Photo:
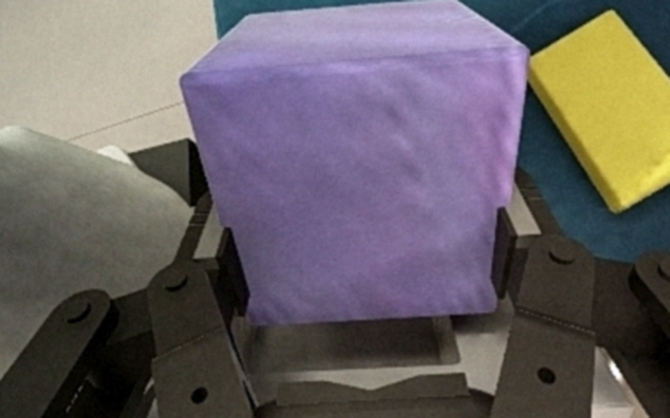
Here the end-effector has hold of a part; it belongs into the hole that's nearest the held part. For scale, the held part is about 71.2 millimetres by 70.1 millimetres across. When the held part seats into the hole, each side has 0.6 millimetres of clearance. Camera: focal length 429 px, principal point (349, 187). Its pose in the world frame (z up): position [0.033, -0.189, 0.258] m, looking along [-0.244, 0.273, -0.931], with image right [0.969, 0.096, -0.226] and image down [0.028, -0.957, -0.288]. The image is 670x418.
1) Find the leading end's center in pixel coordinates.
(366, 242)
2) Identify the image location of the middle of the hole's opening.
(339, 283)
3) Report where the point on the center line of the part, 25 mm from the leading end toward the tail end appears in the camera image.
(361, 181)
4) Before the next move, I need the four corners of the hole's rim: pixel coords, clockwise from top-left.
(257, 229), (422, 220), (462, 364), (214, 376)
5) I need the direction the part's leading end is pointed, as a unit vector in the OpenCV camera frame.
[0.08, 0.85, 0.52]
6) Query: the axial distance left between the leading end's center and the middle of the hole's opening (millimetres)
14.6
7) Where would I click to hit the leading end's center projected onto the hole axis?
(336, 251)
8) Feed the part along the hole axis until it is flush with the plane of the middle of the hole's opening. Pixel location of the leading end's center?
(367, 274)
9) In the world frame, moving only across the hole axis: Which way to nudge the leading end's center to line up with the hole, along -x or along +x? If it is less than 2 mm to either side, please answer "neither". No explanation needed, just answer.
-x
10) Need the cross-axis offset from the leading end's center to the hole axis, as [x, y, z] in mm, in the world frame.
[-9.2, -4.2, 4.5]
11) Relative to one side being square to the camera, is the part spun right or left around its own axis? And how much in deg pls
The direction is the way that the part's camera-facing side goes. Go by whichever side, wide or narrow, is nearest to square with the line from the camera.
1° left
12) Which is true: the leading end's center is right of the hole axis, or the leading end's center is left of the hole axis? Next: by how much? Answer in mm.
10.5 mm right
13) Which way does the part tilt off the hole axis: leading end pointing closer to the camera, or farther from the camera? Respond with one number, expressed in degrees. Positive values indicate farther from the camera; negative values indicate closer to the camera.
1
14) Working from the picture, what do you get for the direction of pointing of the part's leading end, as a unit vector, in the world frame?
[-0.03, -0.67, -0.74]
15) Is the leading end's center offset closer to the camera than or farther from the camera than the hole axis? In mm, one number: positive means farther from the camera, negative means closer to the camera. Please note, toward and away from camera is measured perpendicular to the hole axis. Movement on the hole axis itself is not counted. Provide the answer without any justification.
3.5
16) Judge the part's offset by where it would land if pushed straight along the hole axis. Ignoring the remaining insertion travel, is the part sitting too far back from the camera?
Yes.
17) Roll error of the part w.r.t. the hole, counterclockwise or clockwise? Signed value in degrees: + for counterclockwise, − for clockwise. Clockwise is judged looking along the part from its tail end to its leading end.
-1
